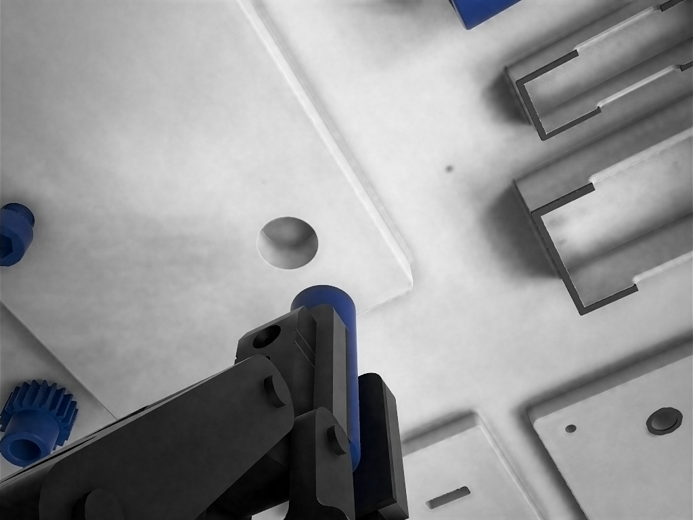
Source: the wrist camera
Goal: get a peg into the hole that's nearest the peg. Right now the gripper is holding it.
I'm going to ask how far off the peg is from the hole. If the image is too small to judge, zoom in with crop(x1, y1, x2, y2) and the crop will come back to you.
crop(230, 170, 440, 380)
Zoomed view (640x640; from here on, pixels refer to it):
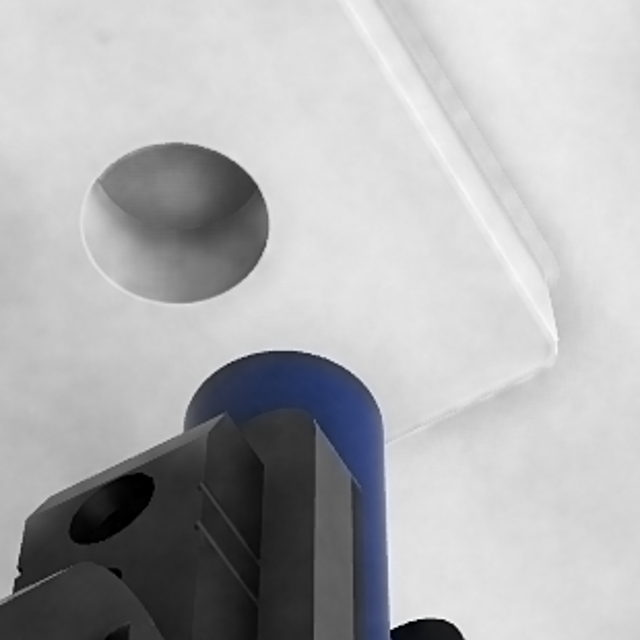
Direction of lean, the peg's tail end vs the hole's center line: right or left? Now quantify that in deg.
left, 2°
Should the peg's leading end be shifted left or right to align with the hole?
left
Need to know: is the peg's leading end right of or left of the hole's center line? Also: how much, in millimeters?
right, 9.5 mm
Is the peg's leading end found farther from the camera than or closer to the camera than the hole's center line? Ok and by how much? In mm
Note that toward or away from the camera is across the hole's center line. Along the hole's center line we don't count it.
farther, 1.4 mm
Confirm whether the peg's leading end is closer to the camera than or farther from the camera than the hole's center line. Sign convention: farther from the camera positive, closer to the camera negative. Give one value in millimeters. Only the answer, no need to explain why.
1.4
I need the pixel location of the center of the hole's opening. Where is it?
(175, 225)
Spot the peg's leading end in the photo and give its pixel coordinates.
(283, 430)
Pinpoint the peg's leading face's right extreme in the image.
(383, 433)
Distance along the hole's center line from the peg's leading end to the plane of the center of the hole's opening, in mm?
30.1 mm
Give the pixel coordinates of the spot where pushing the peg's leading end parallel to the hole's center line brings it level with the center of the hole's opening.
(279, 240)
